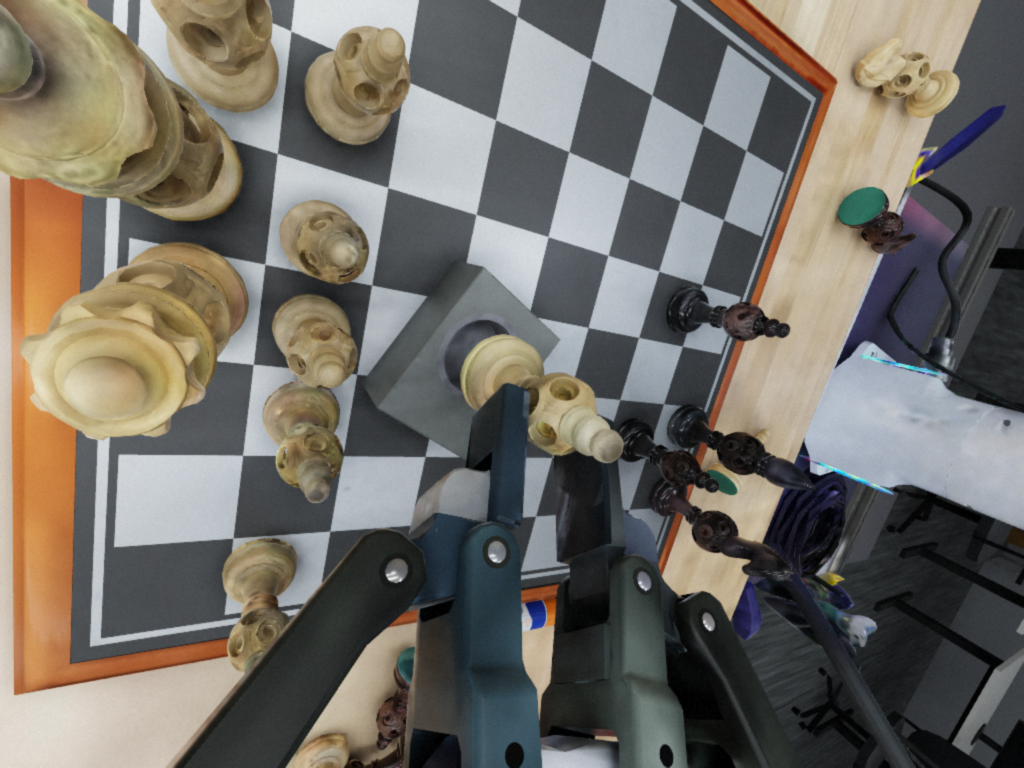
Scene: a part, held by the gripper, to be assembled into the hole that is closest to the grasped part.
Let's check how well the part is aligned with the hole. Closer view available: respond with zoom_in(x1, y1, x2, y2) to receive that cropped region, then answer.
zoom_in(360, 250, 680, 570)
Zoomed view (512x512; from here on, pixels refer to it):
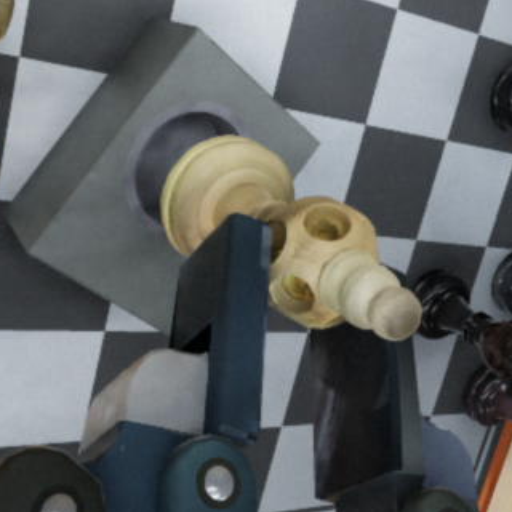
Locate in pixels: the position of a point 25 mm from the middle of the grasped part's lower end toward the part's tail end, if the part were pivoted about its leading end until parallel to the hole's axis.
(278,237)
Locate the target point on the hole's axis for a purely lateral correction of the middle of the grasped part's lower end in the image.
(250,208)
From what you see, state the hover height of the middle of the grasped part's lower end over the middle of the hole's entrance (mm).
31.5
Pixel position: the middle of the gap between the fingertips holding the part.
(289,265)
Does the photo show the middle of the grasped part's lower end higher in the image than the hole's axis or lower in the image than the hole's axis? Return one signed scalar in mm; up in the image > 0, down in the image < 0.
3.5
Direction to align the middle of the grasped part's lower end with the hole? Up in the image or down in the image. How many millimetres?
3.5 mm down
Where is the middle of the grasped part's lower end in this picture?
(220,199)
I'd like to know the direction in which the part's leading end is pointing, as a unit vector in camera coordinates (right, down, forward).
[-0.42, -0.27, 0.87]
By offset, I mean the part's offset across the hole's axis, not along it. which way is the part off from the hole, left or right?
left
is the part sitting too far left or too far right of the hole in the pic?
too far left
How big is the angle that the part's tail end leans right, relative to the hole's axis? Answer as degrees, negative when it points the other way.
-3
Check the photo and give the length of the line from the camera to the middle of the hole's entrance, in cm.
18.9 cm
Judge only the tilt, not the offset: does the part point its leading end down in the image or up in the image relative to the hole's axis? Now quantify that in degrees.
3° down
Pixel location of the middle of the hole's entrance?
(193,172)
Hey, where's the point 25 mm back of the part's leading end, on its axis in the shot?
(272,232)
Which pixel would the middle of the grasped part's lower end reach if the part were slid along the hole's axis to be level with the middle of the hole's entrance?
(166,163)
